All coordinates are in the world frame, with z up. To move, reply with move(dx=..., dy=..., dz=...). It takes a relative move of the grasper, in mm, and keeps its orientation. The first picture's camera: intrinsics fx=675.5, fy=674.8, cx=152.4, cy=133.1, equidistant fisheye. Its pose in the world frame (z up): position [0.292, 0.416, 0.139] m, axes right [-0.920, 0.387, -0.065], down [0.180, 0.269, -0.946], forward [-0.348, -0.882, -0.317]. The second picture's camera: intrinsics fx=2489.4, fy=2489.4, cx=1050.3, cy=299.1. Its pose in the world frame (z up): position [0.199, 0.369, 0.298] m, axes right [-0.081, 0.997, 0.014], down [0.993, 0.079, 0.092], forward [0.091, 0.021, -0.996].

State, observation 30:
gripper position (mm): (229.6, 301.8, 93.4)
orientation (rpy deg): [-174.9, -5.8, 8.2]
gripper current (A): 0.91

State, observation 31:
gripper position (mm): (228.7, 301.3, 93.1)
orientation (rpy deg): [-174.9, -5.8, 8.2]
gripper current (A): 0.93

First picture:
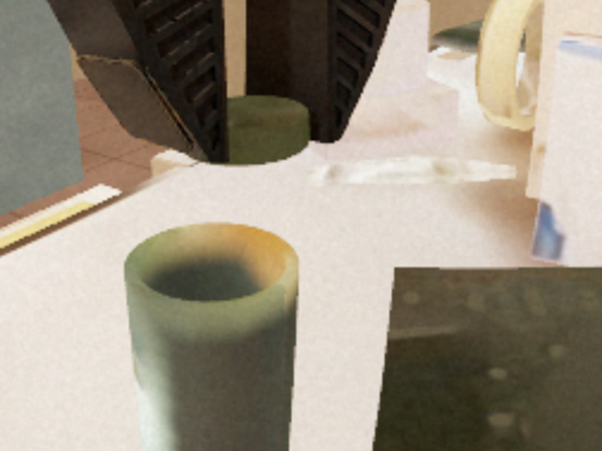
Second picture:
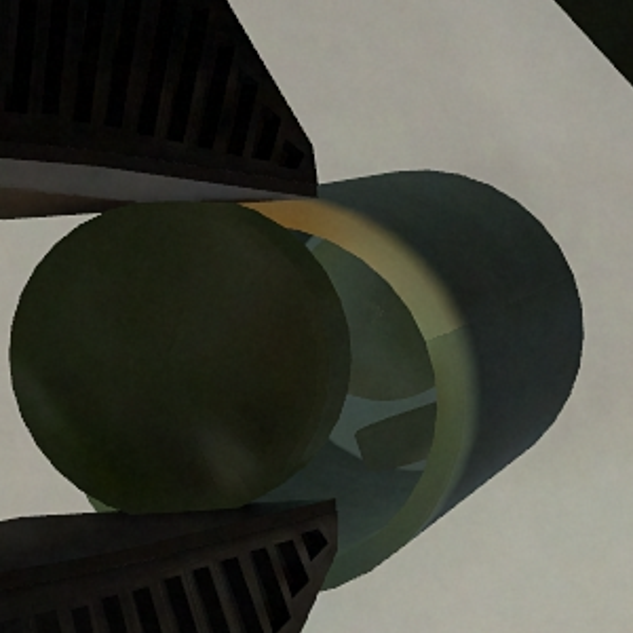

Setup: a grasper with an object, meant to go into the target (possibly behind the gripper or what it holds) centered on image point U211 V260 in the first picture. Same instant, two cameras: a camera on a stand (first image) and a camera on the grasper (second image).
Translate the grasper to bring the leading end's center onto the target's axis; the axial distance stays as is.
move(dx=7.7, dy=-2.2, dz=0.0)
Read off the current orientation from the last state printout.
[-174.9, -5.8, 8.2]
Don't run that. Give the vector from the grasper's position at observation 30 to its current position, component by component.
(-0.9, -0.5, -0.3)
